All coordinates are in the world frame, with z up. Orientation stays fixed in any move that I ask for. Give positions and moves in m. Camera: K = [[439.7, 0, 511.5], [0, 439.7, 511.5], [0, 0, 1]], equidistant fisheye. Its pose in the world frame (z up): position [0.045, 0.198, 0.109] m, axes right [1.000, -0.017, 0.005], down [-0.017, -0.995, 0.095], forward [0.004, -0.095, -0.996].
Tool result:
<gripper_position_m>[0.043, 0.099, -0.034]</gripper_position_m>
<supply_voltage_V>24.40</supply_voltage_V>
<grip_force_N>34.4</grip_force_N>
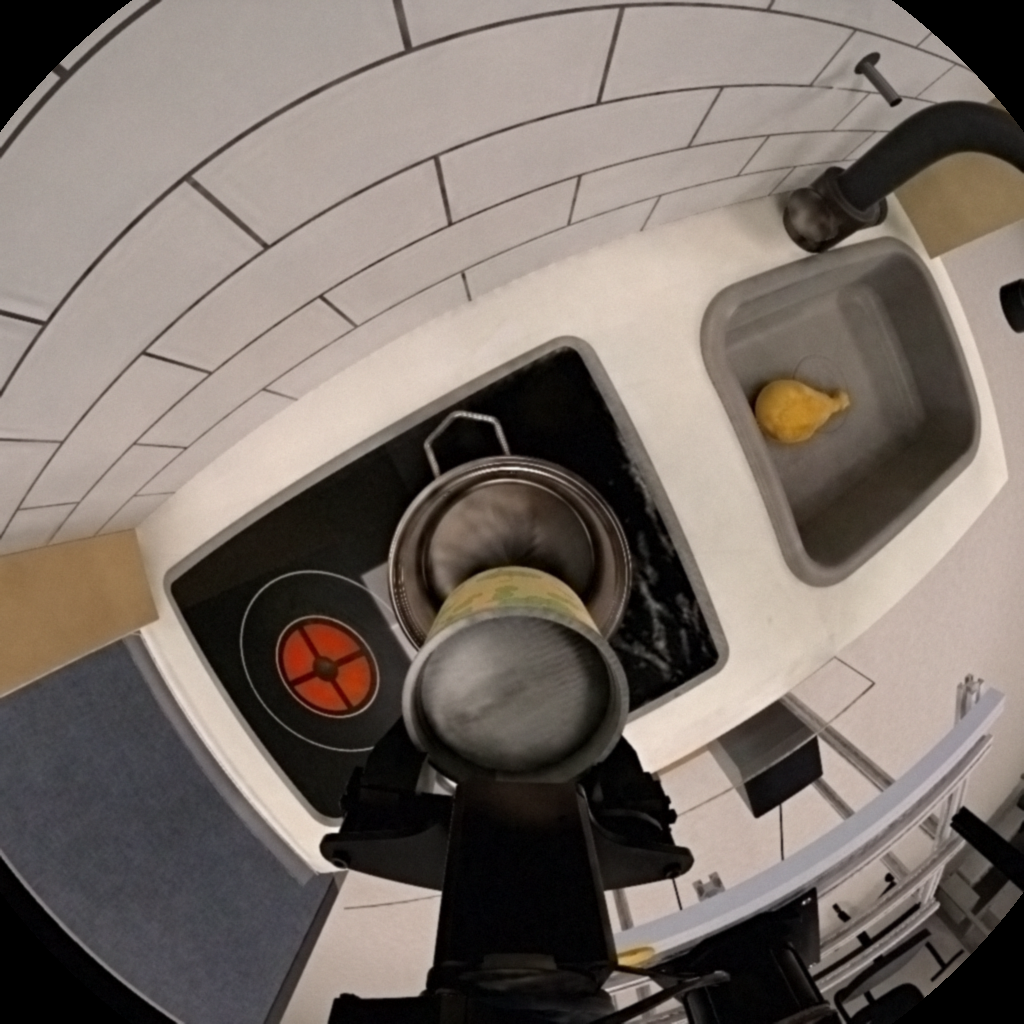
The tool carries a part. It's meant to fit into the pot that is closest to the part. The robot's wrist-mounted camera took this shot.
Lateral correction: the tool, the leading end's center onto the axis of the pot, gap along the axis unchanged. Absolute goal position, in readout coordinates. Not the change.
[0.042, 0.124, -0.034]

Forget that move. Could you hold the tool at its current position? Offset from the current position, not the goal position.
[0.000, 0.000, 0.000]
